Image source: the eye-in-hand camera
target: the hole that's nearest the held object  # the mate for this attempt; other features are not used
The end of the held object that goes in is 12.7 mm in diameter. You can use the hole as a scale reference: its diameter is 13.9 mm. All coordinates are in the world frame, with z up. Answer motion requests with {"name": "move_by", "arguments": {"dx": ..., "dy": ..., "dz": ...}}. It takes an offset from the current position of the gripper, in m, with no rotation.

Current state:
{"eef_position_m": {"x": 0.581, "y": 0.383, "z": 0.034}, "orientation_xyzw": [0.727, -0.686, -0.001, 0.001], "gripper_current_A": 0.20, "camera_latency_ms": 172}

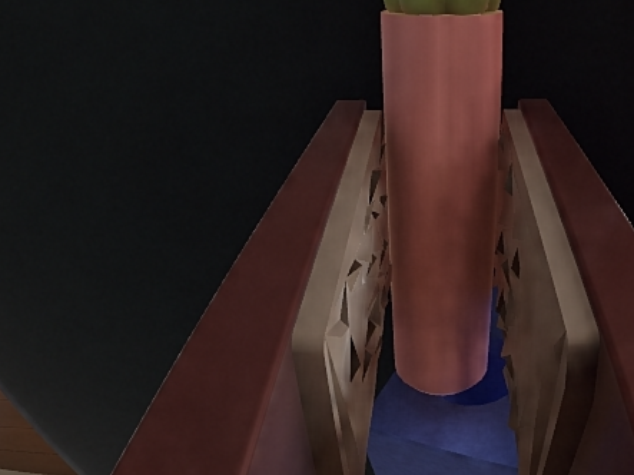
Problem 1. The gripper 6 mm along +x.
{"name": "move_by", "arguments": {"dx": 0.006, "dy": 0.000, "dz": 0.000}}
